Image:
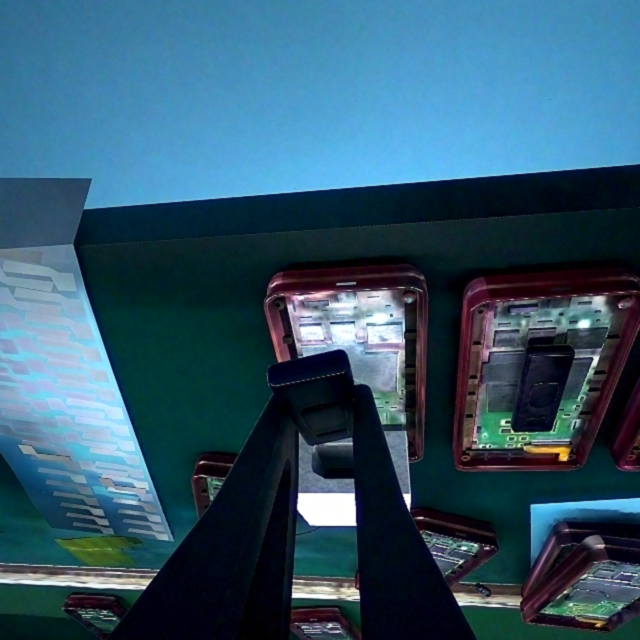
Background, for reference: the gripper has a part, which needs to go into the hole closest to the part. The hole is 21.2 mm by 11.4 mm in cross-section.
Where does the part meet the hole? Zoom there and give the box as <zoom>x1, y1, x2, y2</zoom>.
<zoom>170, 260, 440, 530</zoom>
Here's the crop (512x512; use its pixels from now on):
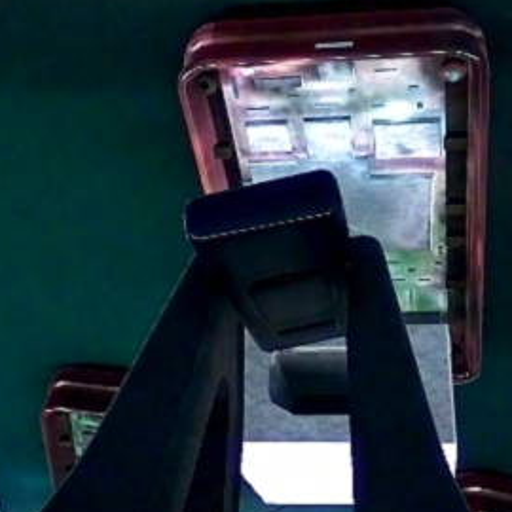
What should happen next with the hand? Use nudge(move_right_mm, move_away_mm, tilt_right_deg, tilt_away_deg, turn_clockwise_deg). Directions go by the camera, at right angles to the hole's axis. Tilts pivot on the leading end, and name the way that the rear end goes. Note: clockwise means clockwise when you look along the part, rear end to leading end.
nudge(0.4, -0.4, 1, 5, 11)
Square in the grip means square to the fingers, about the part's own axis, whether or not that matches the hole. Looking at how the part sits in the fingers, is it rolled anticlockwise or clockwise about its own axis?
Anticlockwise
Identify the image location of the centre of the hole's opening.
(331, 379)
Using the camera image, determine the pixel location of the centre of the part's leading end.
(311, 327)
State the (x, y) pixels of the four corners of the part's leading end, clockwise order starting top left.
(254, 320), (360, 297), (369, 334), (260, 357)
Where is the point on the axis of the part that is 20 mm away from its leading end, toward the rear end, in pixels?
(293, 284)
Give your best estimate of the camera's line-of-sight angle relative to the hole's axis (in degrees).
18
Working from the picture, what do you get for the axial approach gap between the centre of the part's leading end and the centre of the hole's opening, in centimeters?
2.4
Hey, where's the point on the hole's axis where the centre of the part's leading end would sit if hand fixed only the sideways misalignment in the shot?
(314, 328)
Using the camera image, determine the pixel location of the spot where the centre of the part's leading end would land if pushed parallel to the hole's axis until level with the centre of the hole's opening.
(328, 378)
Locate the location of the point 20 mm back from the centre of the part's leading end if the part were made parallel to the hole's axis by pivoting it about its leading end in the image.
(291, 269)
